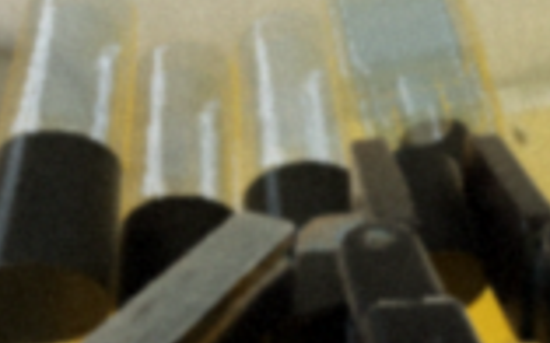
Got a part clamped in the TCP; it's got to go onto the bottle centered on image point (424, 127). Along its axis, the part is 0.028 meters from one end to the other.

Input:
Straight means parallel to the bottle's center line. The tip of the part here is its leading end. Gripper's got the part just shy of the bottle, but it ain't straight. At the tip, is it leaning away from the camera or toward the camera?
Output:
Away
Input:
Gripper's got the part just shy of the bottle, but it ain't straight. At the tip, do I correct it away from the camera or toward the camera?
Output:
Toward
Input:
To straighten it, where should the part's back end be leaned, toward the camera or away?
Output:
It should be leaned away from the camera.
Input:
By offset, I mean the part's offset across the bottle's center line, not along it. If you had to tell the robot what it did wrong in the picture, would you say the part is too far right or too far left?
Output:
I'd say it's too far left.
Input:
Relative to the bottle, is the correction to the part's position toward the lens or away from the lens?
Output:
Away from the lens
